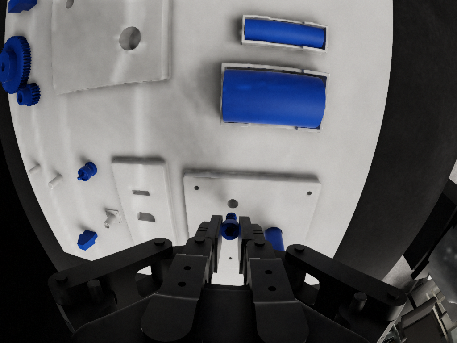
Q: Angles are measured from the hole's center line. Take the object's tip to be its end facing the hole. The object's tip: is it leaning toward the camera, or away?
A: away

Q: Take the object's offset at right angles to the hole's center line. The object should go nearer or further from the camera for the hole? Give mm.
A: Nearer, 4.3 mm.

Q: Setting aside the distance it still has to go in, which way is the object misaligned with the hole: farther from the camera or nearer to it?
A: Farther

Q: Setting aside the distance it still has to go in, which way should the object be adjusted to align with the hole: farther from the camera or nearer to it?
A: Nearer
